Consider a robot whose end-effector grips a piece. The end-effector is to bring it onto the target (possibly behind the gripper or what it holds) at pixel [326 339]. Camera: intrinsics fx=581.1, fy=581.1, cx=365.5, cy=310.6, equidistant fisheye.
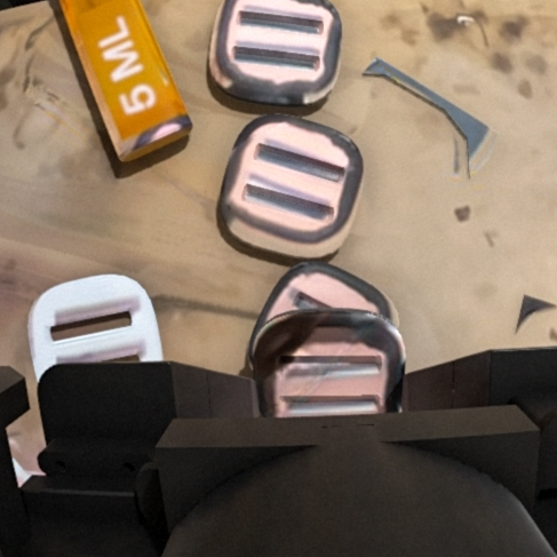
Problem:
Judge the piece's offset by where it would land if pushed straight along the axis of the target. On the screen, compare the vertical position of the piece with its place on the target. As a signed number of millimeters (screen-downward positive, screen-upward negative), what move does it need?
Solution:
-9 mm
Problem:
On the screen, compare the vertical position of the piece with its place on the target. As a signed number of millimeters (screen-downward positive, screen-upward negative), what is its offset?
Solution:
+9 mm
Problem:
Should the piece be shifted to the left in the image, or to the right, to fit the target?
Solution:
It should be shifted to the right.
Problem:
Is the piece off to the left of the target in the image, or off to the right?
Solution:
It's off to the left.
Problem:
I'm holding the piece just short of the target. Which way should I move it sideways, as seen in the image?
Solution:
Right.
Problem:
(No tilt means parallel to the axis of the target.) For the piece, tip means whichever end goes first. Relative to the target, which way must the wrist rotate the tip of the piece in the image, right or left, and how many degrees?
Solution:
Left, 10 degrees
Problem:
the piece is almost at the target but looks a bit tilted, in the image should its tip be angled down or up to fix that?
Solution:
its tip should be angled down.
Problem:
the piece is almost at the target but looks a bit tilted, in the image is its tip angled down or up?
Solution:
its tip is angled up.
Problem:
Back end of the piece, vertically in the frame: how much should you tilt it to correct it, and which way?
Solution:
27°, up
